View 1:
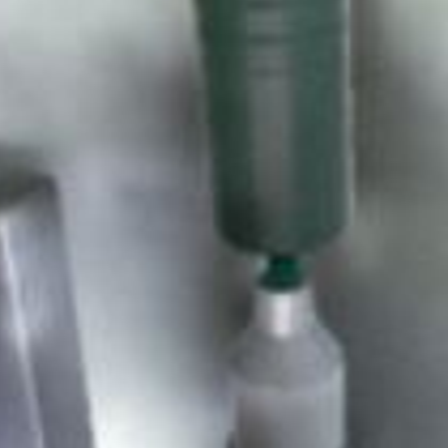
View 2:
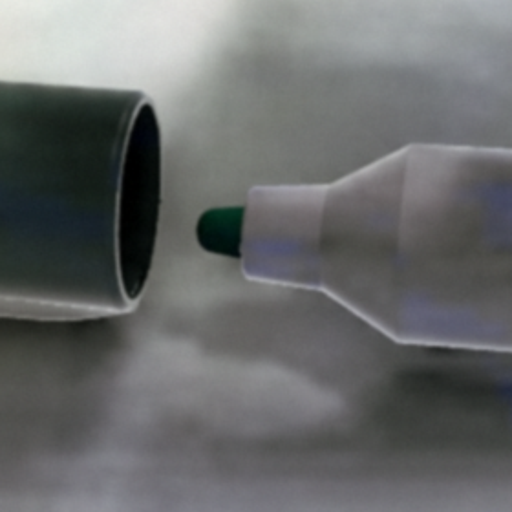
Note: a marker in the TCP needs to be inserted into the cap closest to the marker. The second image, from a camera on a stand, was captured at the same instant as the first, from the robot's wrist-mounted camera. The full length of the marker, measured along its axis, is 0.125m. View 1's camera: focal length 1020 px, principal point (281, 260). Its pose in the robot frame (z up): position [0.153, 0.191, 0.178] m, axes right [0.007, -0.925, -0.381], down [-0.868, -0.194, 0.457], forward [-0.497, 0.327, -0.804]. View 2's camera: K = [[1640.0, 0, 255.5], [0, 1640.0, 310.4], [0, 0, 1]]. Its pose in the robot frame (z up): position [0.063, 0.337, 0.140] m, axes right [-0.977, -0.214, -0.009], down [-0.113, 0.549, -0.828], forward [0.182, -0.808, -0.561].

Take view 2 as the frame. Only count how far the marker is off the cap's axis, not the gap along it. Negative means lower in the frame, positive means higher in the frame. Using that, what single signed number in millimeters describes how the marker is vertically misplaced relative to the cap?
-1.7 mm

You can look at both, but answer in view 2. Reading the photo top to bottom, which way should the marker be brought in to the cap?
Toward the top

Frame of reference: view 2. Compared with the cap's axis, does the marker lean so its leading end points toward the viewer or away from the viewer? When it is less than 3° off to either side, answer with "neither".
neither

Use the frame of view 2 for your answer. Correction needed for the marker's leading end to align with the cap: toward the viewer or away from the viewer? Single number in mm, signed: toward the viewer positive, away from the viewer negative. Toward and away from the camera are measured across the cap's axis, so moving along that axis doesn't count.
0.1

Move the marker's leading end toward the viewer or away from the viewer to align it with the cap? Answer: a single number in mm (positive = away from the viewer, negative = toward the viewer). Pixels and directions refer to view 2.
-0.1
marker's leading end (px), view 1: (282, 250)
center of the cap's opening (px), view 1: (282, 224)
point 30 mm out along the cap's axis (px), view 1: (292, 421)
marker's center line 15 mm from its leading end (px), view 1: (285, 351)
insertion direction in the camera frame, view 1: [-0.05, -0.87, -0.48]
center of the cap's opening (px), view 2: (140, 201)
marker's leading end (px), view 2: (197, 229)
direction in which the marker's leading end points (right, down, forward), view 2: [-0.98, -0.08, 0.16]
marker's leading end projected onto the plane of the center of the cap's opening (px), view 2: (139, 224)
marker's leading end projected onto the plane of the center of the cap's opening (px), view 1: (280, 217)

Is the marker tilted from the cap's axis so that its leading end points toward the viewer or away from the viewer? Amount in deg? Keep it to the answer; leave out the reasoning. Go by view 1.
1.0° away

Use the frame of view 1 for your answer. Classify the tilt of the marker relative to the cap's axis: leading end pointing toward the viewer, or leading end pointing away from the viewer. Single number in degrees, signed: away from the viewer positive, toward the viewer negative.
1.0
